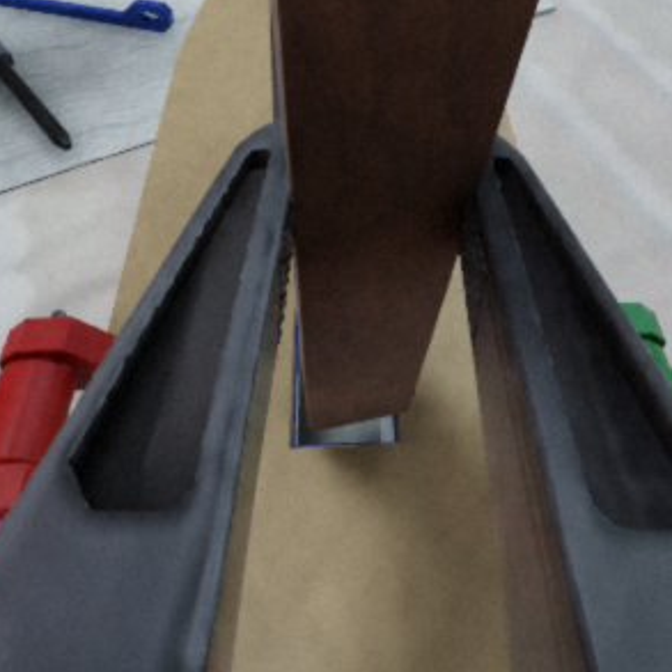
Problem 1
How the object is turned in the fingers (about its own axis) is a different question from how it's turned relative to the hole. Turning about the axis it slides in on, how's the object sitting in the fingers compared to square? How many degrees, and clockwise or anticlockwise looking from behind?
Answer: 12 degrees anticlockwise

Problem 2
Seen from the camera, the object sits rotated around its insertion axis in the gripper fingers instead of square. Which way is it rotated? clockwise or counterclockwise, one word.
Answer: counterclockwise

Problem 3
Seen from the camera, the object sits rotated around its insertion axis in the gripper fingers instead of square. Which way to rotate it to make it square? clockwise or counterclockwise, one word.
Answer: clockwise

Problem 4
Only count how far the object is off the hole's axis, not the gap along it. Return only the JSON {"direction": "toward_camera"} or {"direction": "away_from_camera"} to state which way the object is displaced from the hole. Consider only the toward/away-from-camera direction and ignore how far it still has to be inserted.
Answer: {"direction": "toward_camera"}

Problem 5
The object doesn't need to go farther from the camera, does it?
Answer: Yes, it does.

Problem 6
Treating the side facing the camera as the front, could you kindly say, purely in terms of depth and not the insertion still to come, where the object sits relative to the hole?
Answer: In front of it

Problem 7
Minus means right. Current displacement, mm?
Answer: -1.5 mm

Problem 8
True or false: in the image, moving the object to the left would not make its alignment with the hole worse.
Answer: True

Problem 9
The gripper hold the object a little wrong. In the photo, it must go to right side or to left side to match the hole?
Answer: Left side

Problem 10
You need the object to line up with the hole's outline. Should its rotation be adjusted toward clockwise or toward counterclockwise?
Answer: It should be adjusted toward clockwise.

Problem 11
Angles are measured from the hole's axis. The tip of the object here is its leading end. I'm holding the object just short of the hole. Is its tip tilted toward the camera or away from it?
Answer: Away from the camera.

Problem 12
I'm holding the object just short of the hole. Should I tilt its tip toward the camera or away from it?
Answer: Toward the camera.
